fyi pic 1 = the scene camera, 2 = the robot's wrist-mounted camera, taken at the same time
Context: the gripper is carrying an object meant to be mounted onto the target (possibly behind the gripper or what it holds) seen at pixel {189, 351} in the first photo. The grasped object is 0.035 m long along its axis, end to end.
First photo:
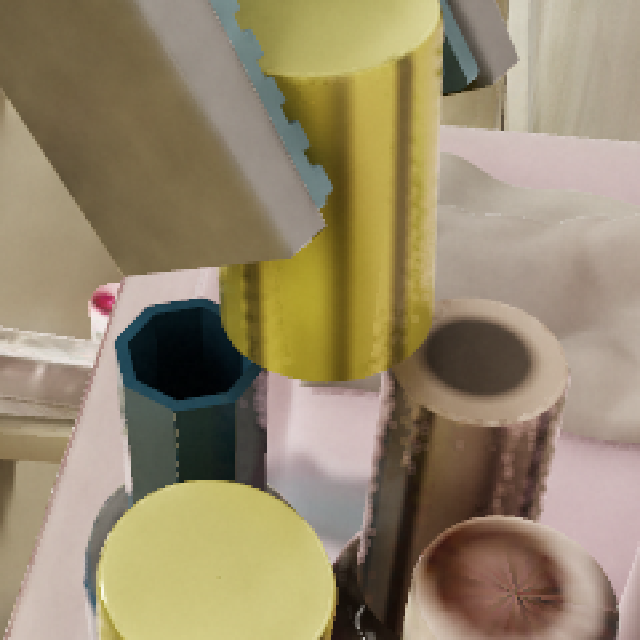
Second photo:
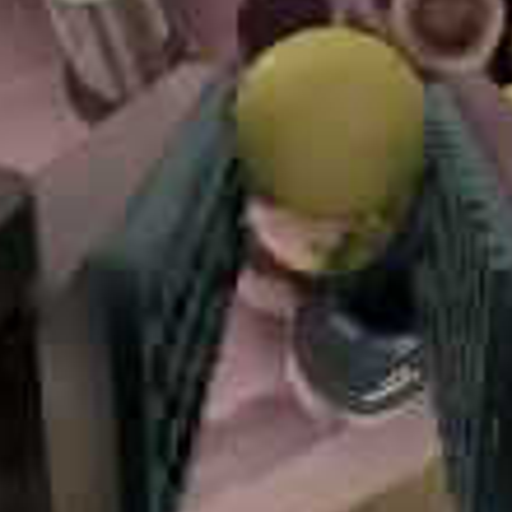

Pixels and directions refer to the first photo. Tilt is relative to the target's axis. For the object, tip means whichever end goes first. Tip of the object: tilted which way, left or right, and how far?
3.4° to the right

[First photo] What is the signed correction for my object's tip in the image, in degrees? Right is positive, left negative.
-3.4°

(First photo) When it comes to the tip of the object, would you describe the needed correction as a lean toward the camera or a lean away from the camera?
Away

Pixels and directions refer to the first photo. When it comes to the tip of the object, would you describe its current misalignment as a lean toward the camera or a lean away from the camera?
Toward

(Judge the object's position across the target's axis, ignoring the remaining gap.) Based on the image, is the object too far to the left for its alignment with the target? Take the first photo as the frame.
No

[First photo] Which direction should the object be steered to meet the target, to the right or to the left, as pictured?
It should be steered to the left.

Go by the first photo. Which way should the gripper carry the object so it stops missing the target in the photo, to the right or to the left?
It should carry it to the left.
